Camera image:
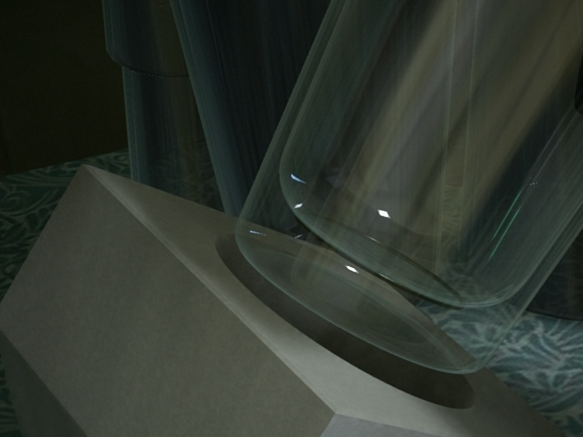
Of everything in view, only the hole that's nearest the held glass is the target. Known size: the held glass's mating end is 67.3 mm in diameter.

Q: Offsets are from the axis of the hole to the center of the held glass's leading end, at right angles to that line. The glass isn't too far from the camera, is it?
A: Yes, it is.
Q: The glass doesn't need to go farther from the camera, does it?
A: No, it doesn't.
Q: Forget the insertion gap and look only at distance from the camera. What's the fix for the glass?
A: Move it toward the camera.
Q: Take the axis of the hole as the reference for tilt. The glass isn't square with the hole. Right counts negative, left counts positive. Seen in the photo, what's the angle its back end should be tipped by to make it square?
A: -4°
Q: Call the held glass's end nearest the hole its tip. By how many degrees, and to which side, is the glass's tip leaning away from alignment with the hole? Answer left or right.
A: 4 degrees, right
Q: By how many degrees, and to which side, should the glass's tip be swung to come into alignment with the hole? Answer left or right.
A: 4 degrees, left
